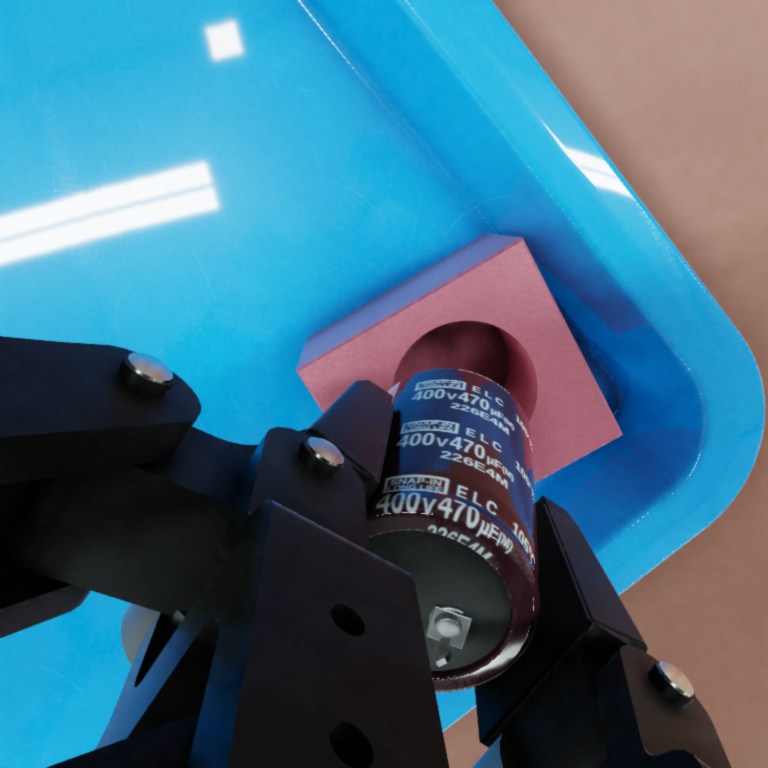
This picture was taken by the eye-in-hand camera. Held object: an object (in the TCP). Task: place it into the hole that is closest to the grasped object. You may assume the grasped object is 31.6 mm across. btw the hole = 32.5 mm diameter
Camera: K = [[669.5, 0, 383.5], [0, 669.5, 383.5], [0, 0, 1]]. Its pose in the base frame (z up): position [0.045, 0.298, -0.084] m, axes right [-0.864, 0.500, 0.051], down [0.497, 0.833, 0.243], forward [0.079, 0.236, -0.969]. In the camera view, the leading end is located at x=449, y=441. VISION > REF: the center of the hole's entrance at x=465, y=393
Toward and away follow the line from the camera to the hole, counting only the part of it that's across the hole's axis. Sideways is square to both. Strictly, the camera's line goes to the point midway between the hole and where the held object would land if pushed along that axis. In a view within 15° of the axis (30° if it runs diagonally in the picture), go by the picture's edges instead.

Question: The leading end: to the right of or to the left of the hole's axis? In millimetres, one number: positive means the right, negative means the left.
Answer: -8
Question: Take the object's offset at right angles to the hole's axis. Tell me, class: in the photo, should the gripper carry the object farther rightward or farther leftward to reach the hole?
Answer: It should carry it farther rightward.
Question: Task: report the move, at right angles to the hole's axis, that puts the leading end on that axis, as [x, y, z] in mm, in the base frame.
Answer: [-7.6, -0.6, 0.0]
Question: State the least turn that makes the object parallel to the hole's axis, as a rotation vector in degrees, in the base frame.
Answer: [2, -16, 0]
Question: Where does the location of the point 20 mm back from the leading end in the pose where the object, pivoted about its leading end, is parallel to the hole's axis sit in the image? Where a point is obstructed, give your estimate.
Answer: x=467, y=480
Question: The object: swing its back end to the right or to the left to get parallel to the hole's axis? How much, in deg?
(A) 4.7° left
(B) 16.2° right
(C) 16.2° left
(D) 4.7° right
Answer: B
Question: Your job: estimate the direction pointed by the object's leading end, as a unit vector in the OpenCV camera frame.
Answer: [0.18, -0.40, 0.90]
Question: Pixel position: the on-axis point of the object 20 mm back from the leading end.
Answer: x=438, y=497
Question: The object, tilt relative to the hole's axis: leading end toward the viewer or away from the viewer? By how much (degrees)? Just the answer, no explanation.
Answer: 2.2° toward
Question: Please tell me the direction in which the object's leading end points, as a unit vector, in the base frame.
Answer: [-0.28, -0.03, -0.96]
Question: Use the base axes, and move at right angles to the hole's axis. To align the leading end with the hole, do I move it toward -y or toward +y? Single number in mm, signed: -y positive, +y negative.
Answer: 1
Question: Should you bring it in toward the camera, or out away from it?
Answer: In toward the camera
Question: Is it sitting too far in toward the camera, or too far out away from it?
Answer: Too far out away from it
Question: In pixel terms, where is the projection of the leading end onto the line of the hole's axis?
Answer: x=482, y=419
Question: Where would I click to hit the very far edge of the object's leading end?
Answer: x=485, y=504
